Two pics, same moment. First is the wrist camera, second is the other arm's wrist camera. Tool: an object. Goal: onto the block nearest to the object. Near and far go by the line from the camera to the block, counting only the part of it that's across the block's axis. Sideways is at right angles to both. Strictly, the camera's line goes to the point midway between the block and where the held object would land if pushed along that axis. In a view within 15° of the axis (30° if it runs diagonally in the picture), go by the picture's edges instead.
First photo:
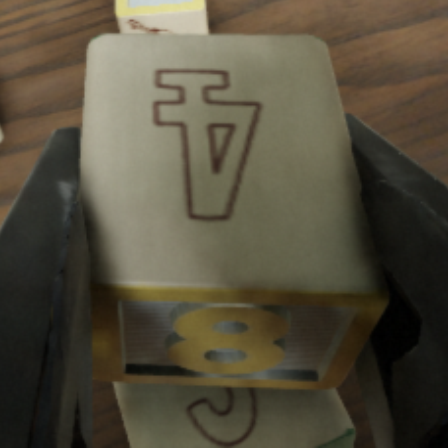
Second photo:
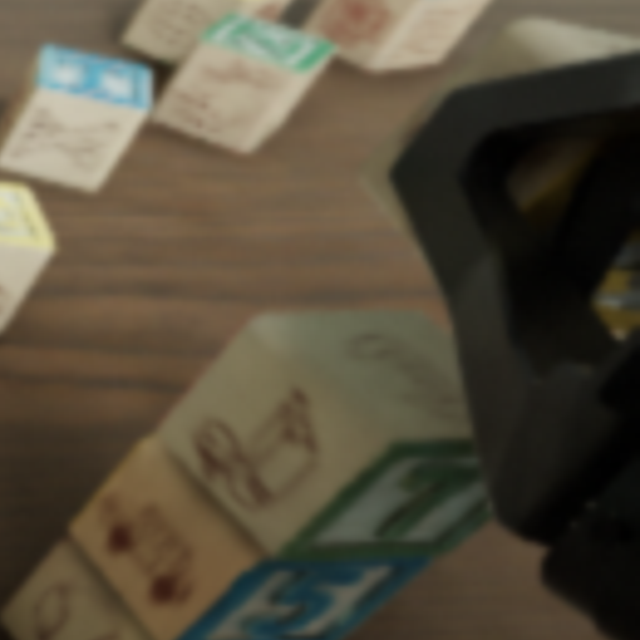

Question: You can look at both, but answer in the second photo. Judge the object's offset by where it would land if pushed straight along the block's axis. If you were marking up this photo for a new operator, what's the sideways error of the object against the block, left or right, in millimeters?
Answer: Left, 3 mm
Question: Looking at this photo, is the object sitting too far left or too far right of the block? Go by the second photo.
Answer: It's sitting too far left.
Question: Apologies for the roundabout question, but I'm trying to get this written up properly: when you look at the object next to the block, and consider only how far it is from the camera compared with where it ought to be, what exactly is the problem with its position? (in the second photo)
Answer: It's too far from the camera
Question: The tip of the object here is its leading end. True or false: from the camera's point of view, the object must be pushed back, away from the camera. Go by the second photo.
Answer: False
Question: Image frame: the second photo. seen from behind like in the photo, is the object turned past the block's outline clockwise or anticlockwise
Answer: clockwise
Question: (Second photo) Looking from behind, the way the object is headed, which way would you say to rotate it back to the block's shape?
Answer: Counterclockwise.
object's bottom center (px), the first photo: (203, 257)
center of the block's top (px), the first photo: (209, 351)
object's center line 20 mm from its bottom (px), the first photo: (211, 186)
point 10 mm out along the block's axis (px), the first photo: (204, 327)
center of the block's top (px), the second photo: (412, 369)
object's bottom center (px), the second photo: (496, 255)
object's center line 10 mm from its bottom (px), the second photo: (558, 204)
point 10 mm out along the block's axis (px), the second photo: (458, 323)
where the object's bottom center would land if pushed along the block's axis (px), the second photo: (404, 349)
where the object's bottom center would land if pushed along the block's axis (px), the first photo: (213, 311)
